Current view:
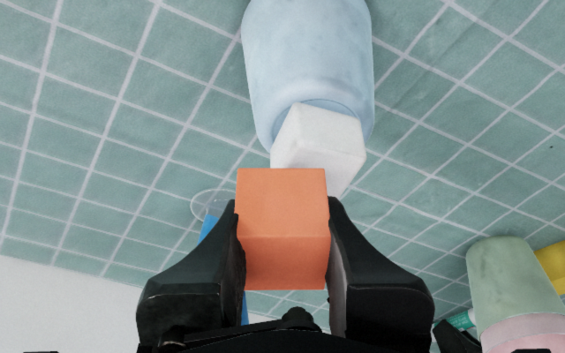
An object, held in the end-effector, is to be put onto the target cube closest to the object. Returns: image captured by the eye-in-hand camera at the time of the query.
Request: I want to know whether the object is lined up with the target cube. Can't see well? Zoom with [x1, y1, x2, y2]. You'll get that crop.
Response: [120, 43, 430, 353]
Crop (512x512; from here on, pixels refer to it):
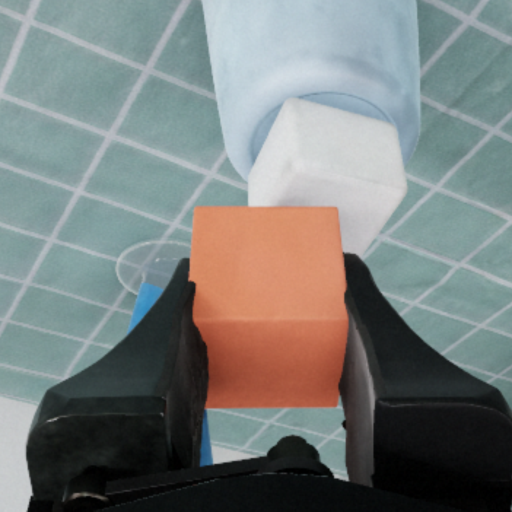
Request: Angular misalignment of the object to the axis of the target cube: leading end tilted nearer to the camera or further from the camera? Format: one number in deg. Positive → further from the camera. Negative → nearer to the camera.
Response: 4
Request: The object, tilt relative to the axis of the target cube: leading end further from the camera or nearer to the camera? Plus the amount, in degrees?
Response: 4° further
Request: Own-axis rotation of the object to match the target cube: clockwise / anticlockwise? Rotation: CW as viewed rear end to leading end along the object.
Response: clockwise
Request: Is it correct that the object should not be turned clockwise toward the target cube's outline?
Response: No
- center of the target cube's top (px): (326, 220)
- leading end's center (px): (265, 253)
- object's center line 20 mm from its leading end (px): (266, 315)
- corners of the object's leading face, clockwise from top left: (193, 204), (338, 204), (328, 297), (200, 297)
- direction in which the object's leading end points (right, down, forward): [-0.01, -0.71, 0.71]
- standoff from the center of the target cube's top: 11 mm
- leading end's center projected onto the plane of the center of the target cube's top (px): (264, 222)
